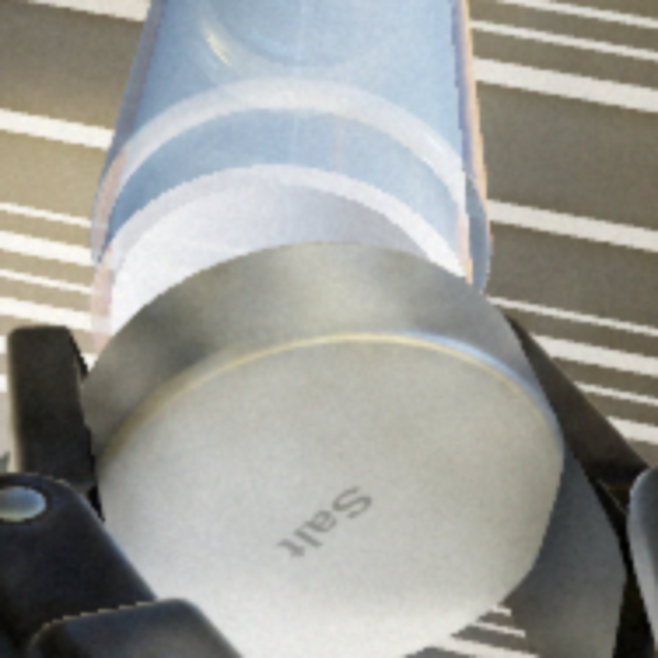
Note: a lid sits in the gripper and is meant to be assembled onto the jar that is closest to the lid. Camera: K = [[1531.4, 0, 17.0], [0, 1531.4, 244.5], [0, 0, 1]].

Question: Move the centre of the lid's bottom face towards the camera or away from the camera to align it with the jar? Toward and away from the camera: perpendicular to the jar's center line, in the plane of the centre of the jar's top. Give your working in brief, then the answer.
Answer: Leading end at (297, 424), jar at (283, 265)
Gap along the axis ≈ 22.7 mm
Pushed straight on, it lands at (306, 288)
Its miss has a component of 21.9 px away from the camera
Scale that way ≈ 7.47 px/mm
Offset = 21.9 / 7.47 = 2.9 mm
Answer: Towards
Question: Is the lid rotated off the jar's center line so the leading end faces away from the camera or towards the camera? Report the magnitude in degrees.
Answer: Towards, 1 degree
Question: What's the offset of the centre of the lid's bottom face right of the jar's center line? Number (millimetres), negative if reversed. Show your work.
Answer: Leading end at (297, 424), jar at (283, 265)
Gap along the axis ≈ 22.7 mm
Pushed straight on, it lands at (306, 288)
Its miss has a component of 24.7 px right
Scale that way ≈ 9.32 px/mm
Offset = 24.7 / 9.32 = 2.7 mm
Answer: 2.7
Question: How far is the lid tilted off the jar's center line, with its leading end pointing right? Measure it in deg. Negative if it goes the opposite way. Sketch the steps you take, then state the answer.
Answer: Leading end at (297, 424)
10 mm back along its center line: (318, 497)
If it were straight, that would be at (292, 496)
The difference has a component of 25.5 px right
At about 11.06 px/mm, that's 25.5 / 11.06 = 2.3 mm
Its rear end leans asin(2.3 / 10) = 13° that way, so its leading end points left
Answer: -13
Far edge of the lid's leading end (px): (283, 582)
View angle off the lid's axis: 43 degrees
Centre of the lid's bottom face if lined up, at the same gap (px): (271, 399)
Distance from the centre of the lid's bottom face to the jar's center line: 4.0 mm
